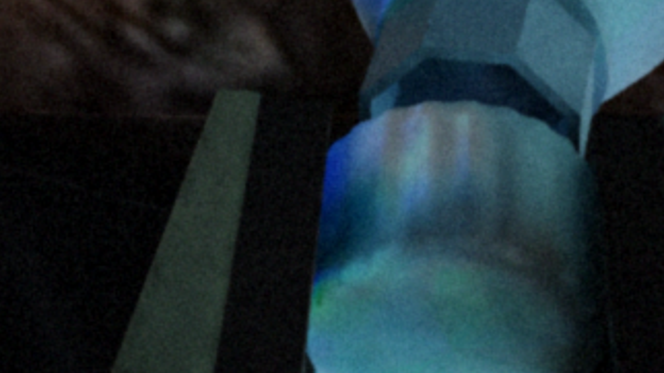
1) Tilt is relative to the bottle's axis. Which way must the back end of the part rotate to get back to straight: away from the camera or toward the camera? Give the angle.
Toward the camera, 7°
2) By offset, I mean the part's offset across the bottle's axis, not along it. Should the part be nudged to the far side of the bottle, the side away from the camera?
No
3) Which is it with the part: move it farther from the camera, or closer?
Move it closer to the camera, 1.8 mm.
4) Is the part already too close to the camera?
No
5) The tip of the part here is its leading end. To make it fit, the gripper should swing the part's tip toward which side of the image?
Right
